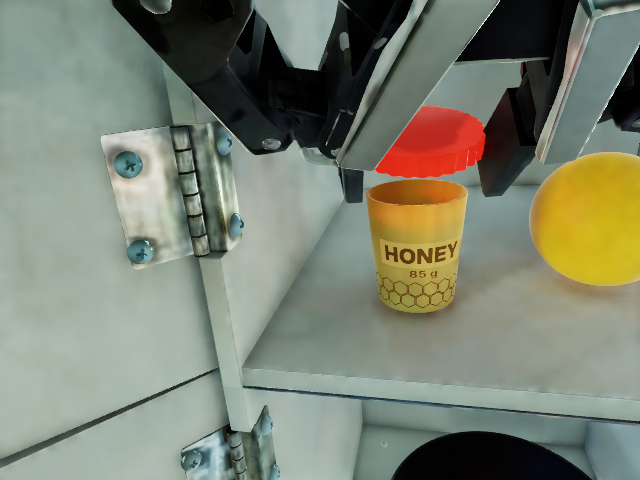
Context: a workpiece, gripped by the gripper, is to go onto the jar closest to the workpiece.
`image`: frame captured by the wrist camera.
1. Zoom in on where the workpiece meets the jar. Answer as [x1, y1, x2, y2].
[330, 60, 560, 290]
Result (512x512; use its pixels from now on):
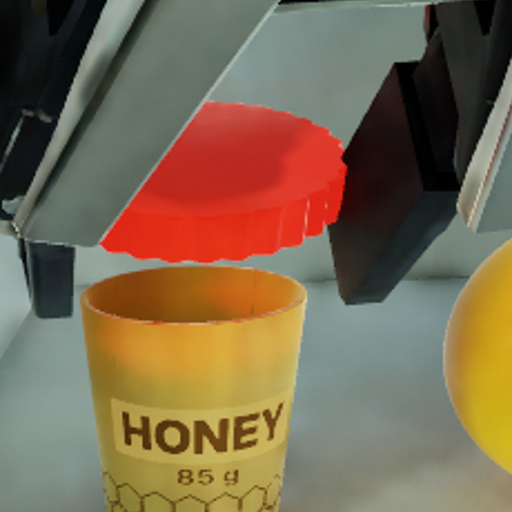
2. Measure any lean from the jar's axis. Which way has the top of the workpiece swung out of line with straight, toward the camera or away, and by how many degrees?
Toward the camera, 15°
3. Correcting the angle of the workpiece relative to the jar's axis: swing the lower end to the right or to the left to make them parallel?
Right
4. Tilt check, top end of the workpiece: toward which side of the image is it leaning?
Right
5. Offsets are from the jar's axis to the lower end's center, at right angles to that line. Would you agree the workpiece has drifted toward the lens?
Yes
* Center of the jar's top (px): (190, 291)
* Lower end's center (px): (191, 194)
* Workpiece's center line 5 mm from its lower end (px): (192, 167)
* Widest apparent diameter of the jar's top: 228 px
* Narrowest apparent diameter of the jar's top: 60 px
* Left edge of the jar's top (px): (79, 294)
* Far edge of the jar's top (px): (190, 264)
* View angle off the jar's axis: 75°
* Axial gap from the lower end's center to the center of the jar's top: 23.7 mm
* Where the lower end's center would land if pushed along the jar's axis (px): (191, 325)
